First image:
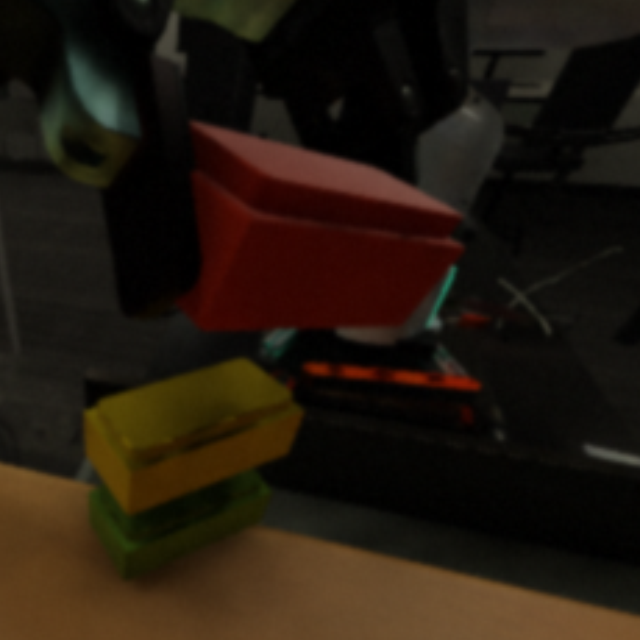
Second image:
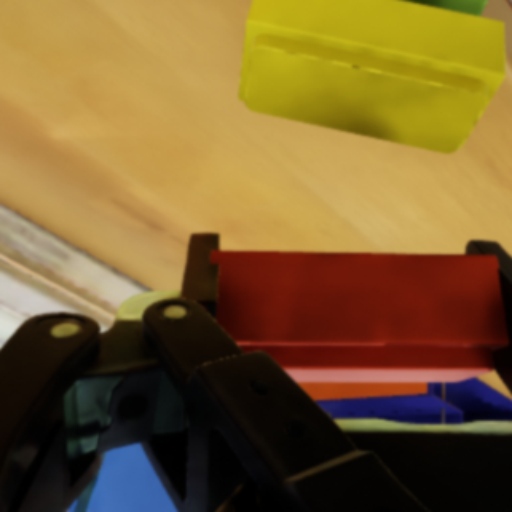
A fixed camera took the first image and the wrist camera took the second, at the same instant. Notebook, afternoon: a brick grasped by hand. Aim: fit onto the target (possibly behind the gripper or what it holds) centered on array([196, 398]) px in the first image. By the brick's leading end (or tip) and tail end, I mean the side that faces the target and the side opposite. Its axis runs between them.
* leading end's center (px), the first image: [271, 289]
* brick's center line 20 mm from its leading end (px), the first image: [324, 193]
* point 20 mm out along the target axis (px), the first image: [206, 339]
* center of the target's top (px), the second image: [358, 103]
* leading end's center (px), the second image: [342, 270]
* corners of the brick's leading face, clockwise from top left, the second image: [210, 249], [498, 254], [449, 287], [208, 284]
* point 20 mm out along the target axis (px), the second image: [349, 168]
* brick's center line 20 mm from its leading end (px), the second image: [348, 358]
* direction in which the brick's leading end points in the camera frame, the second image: [0.00, -0.89, 0.45]
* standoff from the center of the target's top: 38.9 mm
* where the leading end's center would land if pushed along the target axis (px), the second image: [360, 140]
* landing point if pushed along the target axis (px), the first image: [236, 422]
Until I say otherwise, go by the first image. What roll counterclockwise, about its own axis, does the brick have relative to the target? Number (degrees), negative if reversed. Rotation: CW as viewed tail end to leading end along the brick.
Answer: 0
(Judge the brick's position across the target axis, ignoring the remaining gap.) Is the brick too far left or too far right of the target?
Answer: right
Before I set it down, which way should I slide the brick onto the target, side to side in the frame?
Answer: Left
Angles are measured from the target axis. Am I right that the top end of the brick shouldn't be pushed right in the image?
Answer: Yes
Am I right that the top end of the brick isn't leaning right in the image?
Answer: No
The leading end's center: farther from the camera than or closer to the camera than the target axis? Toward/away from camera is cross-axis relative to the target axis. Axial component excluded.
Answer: closer
